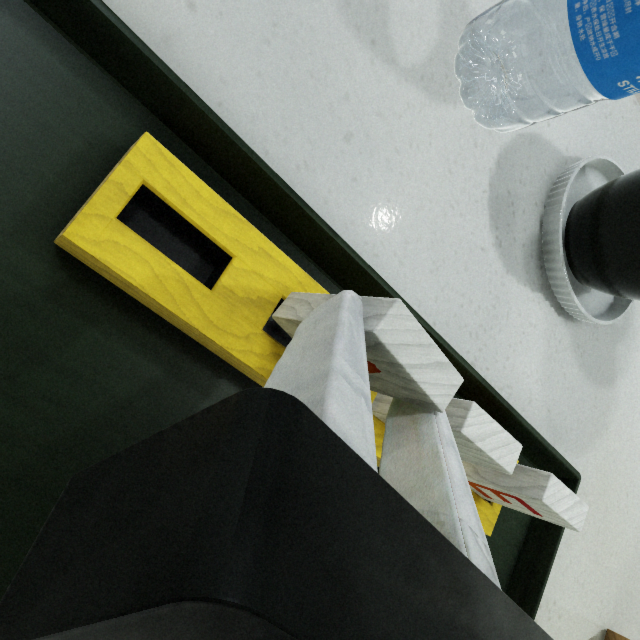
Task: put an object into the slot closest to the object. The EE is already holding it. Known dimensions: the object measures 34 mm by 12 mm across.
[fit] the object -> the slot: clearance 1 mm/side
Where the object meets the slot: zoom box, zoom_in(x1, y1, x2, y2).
zoom_in(190, 140, 530, 480)
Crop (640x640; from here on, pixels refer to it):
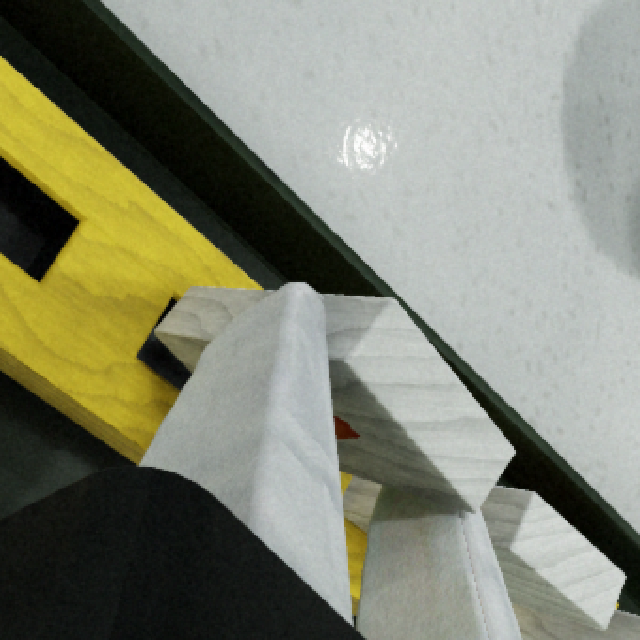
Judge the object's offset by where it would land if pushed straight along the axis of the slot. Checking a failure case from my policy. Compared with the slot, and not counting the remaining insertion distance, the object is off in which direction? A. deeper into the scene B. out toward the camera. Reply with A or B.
B
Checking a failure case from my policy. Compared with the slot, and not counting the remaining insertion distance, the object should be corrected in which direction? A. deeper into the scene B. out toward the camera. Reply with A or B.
A
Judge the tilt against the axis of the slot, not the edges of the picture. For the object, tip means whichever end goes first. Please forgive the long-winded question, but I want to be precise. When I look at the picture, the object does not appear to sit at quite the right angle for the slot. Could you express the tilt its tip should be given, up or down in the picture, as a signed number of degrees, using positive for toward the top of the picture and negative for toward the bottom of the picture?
-4°
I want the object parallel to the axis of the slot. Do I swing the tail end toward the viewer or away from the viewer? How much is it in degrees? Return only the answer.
3 degrees away
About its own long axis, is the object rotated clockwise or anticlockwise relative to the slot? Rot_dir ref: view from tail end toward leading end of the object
Clockwise
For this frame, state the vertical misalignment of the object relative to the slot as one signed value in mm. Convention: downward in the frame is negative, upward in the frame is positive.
+2 mm
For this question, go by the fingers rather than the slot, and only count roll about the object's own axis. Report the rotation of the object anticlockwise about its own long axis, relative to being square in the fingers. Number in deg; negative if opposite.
0
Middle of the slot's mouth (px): (222, 379)
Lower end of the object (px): (229, 368)
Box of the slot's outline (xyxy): [135, 293, 300, 458]
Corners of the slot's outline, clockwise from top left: (174, 293), (300, 398), (268, 458), (135, 357)
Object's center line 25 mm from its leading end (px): (307, 384)
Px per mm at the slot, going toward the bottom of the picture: 5.2
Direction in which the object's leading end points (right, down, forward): [-0.53, -0.08, 0.85]
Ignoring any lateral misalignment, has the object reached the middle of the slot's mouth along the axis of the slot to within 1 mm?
No
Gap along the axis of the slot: 5 mm
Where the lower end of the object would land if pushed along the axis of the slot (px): (214, 367)
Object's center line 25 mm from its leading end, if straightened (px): (313, 373)
